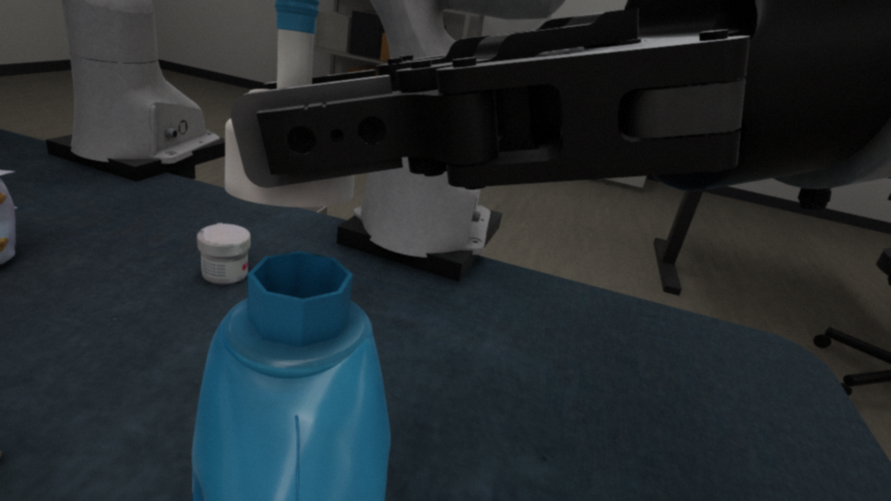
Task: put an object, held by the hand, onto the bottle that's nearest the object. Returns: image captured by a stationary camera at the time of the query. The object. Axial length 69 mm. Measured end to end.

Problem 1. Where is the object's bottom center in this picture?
[291, 190]

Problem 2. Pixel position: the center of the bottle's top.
[301, 274]

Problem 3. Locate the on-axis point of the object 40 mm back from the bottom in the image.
[295, 43]

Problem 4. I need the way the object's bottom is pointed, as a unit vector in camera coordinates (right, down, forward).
[-0.12, 0.94, 0.32]

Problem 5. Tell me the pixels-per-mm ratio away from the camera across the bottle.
1.7

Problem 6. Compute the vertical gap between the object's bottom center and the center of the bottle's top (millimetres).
23 mm

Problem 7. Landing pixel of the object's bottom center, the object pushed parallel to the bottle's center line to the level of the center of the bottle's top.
[288, 260]

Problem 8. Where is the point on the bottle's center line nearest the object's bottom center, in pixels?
[305, 202]

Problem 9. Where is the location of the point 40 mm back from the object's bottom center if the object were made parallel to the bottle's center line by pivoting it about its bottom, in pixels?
[295, 44]

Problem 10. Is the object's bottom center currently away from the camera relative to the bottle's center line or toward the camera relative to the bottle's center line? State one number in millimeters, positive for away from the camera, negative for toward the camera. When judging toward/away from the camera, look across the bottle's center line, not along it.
+8

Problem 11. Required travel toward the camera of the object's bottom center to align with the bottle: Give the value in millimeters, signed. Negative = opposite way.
+8

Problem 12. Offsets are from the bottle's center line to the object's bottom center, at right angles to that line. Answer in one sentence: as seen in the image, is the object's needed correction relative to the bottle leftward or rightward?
Its needed correction is rightward.

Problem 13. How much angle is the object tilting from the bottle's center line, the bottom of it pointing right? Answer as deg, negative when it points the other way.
0

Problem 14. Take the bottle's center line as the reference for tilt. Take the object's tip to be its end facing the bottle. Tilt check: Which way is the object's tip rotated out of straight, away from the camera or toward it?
The tip is rotated 7° toward the camera.

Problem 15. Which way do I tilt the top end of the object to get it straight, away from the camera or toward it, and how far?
Toward the camera, 7 degrees

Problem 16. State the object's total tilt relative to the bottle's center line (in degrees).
7°
